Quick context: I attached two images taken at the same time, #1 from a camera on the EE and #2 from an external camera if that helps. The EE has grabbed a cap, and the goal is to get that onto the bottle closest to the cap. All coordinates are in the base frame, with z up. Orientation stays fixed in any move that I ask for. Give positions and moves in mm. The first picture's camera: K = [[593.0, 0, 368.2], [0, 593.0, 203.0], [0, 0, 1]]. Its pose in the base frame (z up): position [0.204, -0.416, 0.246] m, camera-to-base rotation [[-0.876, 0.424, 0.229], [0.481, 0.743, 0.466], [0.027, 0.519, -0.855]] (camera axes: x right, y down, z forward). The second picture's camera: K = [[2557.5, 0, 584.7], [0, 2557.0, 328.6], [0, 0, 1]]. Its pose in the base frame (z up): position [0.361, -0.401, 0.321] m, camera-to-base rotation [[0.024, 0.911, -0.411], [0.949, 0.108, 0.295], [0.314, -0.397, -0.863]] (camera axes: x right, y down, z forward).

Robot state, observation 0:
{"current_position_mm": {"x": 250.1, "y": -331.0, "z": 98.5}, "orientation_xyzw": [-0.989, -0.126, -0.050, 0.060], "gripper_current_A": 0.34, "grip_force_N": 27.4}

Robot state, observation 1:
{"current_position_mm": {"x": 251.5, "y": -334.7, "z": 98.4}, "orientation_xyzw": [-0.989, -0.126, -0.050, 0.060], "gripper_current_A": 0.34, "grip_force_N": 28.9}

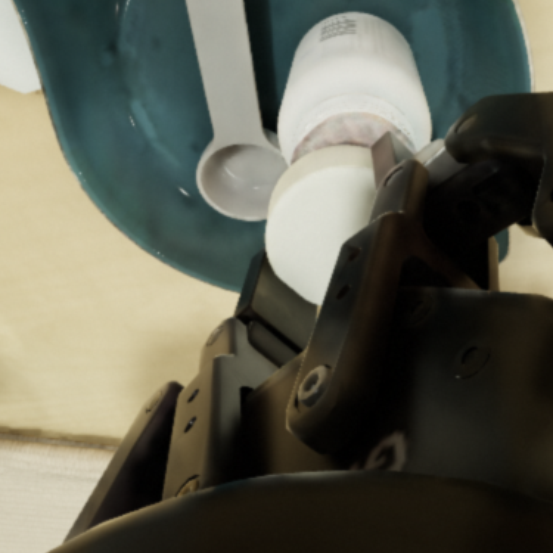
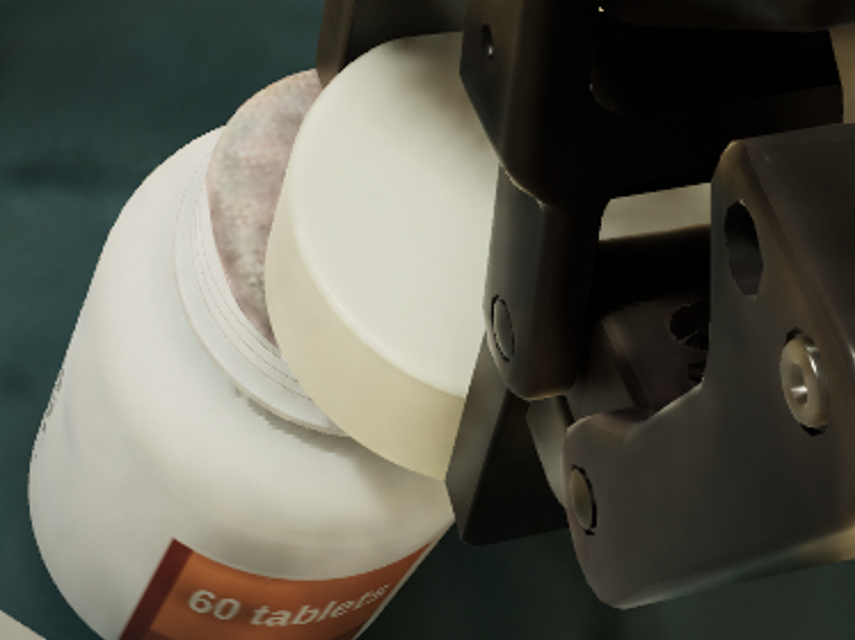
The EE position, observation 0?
{"x": 250.1, "y": -331.0, "z": 98.5}

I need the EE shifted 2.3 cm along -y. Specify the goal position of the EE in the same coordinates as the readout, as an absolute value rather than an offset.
{"x": 251.5, "y": -357.7, "z": 98.4}
